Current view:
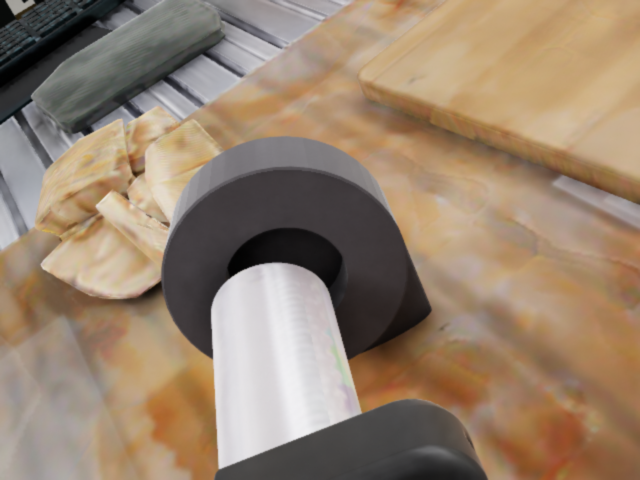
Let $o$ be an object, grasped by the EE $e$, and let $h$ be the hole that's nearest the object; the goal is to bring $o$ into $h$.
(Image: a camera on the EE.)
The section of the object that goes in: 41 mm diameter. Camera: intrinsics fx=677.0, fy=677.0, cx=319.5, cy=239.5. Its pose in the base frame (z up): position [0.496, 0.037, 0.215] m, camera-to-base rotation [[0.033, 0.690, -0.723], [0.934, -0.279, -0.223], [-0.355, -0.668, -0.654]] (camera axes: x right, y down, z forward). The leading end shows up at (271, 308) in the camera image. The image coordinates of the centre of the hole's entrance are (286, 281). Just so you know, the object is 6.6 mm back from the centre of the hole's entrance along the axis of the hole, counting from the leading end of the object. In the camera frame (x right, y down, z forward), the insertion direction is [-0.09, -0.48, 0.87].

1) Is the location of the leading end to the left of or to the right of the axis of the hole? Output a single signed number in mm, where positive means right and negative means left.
-6.0

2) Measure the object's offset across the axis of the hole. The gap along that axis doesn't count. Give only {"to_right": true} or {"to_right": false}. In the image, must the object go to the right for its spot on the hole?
{"to_right": true}

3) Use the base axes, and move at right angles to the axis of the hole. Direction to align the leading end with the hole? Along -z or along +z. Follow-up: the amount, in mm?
+z, 3.3 mm

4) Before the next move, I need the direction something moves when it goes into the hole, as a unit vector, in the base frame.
[-0.96, -0.15, -0.22]

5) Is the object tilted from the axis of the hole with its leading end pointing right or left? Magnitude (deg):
left, 4°

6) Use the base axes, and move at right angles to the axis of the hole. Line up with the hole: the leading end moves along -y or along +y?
+y

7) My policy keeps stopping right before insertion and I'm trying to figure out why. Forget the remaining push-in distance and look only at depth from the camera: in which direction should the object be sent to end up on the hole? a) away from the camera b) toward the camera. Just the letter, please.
b

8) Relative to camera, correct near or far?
Near

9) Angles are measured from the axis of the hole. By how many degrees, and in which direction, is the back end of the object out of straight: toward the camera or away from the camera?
8°, away from the camera

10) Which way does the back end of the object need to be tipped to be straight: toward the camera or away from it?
The back end needs to be tipped toward the camera.

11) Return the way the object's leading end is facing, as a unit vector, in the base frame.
[-0.98, -0.16, -0.07]
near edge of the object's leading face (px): (268, 261)
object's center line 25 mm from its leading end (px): (279, 361)
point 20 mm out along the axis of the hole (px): (289, 314)
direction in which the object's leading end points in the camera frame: [-0.16, -0.59, 0.79]
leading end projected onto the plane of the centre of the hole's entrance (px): (270, 297)
